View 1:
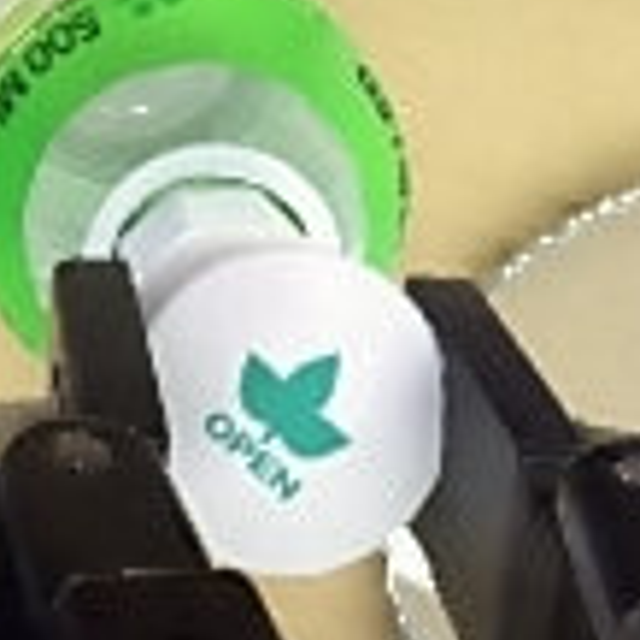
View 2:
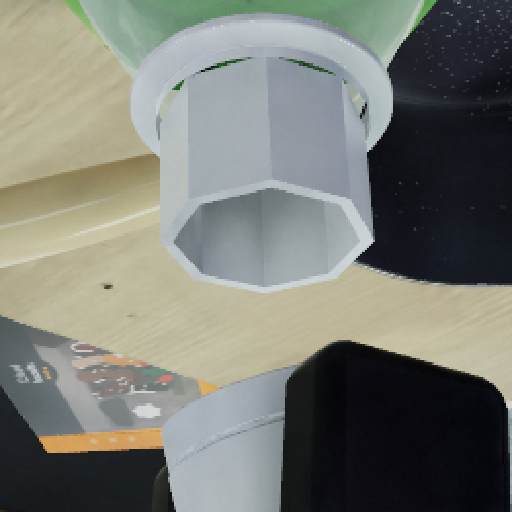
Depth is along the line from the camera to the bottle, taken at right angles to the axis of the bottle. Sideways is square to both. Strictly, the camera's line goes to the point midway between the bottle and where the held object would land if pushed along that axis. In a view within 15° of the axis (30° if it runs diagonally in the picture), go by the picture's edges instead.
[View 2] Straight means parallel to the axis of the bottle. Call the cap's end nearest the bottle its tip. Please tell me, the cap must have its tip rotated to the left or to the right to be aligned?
To the right.

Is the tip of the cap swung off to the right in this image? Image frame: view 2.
No.

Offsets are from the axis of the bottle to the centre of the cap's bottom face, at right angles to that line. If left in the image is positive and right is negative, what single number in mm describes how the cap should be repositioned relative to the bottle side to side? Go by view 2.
+2 mm

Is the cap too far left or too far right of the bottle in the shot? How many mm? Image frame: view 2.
Right, 2 mm

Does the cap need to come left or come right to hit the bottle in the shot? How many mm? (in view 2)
Left, 2 mm

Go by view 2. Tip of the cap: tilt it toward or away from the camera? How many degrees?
Away, 8°

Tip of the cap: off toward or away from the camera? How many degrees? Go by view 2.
Toward, 8°
